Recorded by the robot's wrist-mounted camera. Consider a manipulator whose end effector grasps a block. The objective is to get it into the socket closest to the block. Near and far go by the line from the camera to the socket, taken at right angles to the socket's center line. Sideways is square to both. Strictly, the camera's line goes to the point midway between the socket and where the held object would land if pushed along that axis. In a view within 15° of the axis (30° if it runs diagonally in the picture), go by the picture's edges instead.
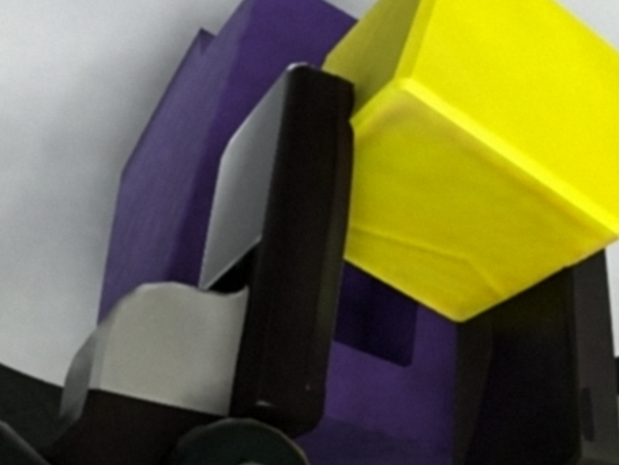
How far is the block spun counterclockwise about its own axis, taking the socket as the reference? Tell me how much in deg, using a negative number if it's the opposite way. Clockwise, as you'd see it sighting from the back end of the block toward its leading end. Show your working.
Across its leading end, its midline runs from [293, 127] to [476, 242]
Matched to the socket, that would run from [289, 139] to [478, 231]
So it's rolled about 7° clockwise
=> -7
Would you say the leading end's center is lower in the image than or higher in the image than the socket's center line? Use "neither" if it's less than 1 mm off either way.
Higher
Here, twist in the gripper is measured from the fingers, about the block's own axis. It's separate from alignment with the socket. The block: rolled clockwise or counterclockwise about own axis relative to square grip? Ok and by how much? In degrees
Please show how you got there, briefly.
Across its leading end, its midline runs from [293, 127] to [476, 242]
Square in the fingers, that would run from [288, 146] to [478, 224]
So it's rolled about 12° clockwise
=> 12° clockwise
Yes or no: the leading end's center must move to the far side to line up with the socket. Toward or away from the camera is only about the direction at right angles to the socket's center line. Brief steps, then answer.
Leading end at [389, 188], socket at [335, 248]
Gap along the axis ≈ 19.5 mm
Pushed straight in, it lands at [316, 242]
Its miss has a component of 12.0 px to the near side
Scale that way ≈ 5.2 px/mm
Offset = 12.0 / 5.2 = 2.3 mm
=> Yes
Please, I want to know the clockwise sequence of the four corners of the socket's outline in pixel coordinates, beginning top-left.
[264, 127], [429, 209], [411, 369], [219, 295]
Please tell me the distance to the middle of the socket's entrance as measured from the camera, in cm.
12.4 cm
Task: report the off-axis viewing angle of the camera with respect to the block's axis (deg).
44
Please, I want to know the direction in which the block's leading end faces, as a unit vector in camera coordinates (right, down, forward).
[-0.60, 0.45, 0.66]
